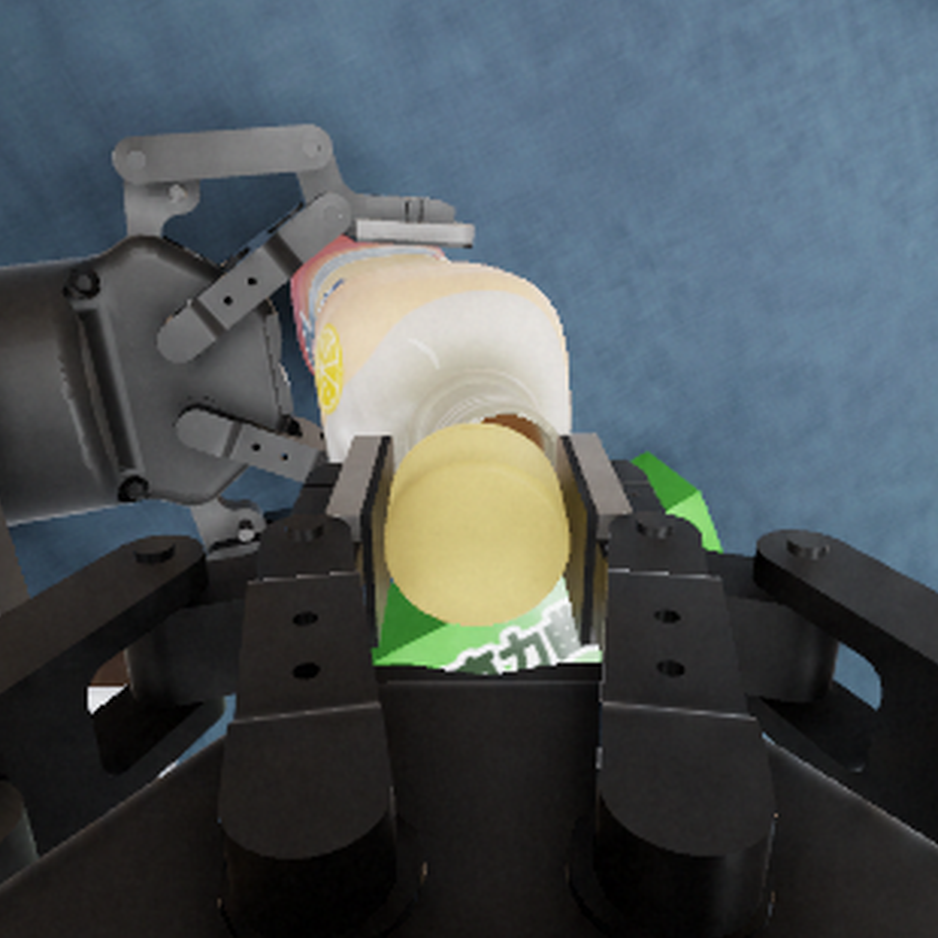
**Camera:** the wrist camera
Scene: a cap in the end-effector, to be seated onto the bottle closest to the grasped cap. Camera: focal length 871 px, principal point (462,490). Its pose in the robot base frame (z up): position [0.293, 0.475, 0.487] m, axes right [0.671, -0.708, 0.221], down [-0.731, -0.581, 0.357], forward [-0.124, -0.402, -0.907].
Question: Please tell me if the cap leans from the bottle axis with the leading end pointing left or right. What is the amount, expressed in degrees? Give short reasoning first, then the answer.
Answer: Leading end at (475,502)
10 mm back along its center line: (476,526)
If it were straight, that would be at (489,524)
The difference has a component of 12.6 px left
At about 5.73 px/mm, that's 12.6 / 5.73 = 2.2 mm
Its rear end leans asin(2.2 / 10) = 13° that way, so its leading end points right
=> Right, 13°
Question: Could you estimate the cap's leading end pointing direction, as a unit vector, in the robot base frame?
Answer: [0.18, -0.14, -0.97]
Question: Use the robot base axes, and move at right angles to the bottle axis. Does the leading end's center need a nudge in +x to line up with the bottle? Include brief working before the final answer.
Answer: Move right ≈ 7.4 mm, along [0.69, -0.73, 0.00]
Move down in the image ≈ -2.0 mm, along [-0.73, -0.69, 0.00]
x: 7.4 × 0.69 + -2.0 × -0.73 = 6.6 mm
=> Yes
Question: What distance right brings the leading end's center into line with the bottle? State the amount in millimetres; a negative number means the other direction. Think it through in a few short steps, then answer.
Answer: Leading end at (475,502), bottle at (502,472)
Gap along the axis ≈ 8.5 mm
Pushed straight on, it lands at (464,485)
Its miss has a component of 38.0 px left
Scale that way ≈ 5.13 px/mm
Offset = 38.0 / 5.13 = 7.4 mm
=> 7.4
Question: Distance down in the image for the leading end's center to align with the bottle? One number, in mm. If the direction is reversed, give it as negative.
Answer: -2.0
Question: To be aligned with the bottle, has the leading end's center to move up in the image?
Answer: Yes
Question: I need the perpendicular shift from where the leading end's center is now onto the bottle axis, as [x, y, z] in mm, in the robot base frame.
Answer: [6.6, -4.0, 0.0]
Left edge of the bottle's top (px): (435,478)
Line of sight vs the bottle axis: 25°
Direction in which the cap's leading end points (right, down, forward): [0.00, -0.40, 0.92]
